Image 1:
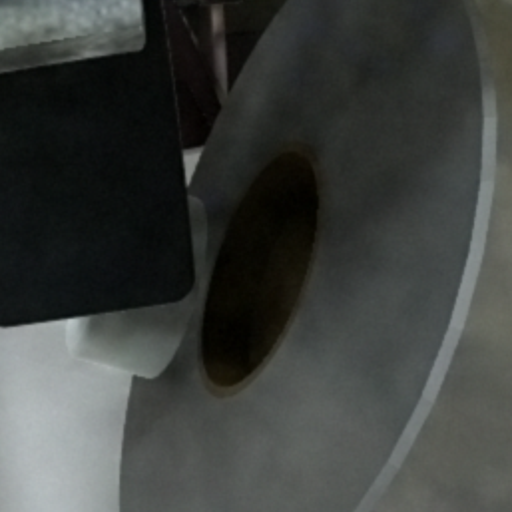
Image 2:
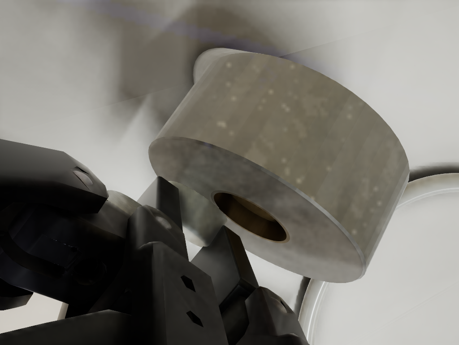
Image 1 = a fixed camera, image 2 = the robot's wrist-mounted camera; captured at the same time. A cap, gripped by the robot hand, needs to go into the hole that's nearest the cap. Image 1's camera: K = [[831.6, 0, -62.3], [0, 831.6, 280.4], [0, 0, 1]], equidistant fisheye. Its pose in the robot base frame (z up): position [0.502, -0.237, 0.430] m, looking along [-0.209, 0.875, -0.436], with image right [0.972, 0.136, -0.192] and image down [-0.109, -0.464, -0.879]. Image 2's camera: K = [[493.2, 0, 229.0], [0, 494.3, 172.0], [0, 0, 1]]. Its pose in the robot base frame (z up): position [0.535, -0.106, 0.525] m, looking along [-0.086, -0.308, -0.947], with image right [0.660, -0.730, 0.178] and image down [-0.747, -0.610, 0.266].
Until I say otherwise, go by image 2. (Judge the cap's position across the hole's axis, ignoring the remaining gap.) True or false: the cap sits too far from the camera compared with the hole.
True
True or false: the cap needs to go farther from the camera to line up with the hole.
False
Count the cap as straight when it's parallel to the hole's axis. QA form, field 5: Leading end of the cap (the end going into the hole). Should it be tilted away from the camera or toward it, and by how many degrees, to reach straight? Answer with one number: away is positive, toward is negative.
3°
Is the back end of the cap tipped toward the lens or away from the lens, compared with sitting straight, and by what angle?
Away from the lens, 3°
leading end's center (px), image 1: [171, 287]
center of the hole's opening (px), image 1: [254, 267]
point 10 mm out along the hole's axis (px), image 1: [164, 235]
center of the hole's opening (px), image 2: [249, 217]
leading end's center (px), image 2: [197, 202]
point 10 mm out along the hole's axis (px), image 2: [232, 246]
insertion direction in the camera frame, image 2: [0.51, -0.79, 0.36]
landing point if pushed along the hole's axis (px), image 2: [202, 194]
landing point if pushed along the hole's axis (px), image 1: [194, 295]
